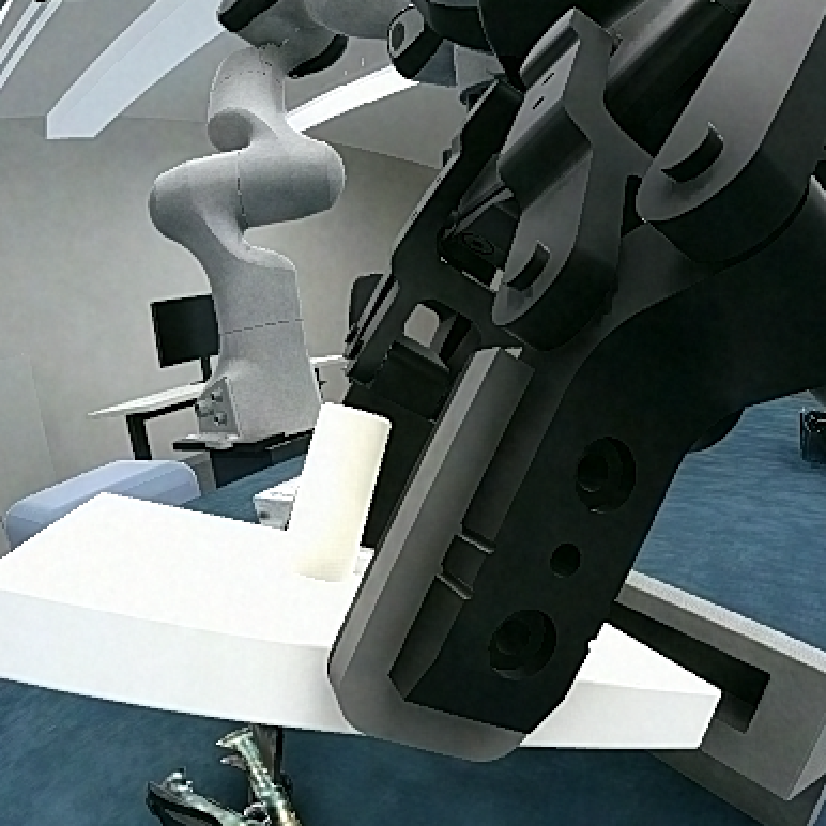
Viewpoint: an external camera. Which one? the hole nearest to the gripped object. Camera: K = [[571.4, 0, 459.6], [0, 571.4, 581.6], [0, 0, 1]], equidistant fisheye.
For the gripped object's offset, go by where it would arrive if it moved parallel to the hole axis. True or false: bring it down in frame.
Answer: False

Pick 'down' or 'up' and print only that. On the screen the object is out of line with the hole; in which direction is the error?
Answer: down

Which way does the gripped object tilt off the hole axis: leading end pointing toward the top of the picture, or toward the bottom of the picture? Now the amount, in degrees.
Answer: 5° down

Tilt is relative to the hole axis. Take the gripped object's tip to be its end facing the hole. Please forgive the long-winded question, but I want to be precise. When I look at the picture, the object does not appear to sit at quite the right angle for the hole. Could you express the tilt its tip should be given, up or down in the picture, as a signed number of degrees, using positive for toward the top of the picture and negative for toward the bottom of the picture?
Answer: +5°

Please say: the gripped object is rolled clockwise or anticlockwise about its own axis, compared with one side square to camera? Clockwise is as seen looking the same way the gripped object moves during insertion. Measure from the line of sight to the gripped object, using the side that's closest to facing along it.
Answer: Clockwise

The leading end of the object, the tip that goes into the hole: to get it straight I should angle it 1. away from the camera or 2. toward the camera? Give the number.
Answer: 1

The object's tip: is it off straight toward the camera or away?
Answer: Toward, by 14°.

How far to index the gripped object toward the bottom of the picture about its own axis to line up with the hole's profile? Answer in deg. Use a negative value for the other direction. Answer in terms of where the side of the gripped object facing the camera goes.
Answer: 0

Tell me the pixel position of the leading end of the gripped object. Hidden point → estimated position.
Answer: (609, 653)

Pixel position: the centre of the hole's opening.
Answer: (633, 640)

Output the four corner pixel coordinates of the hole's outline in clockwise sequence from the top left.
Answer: (543, 568), (771, 674), (745, 734), (527, 614)

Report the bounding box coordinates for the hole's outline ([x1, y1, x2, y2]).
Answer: [527, 568, 771, 734]

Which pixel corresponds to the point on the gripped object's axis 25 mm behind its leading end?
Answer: (501, 636)

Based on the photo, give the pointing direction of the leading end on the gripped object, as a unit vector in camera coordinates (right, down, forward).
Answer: [0.89, 0.18, 0.43]

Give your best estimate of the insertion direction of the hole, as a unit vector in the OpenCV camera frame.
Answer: [0.76, 0.11, 0.63]

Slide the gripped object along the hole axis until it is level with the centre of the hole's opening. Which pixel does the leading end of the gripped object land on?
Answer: (629, 653)

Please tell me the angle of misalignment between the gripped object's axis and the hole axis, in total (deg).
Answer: 14
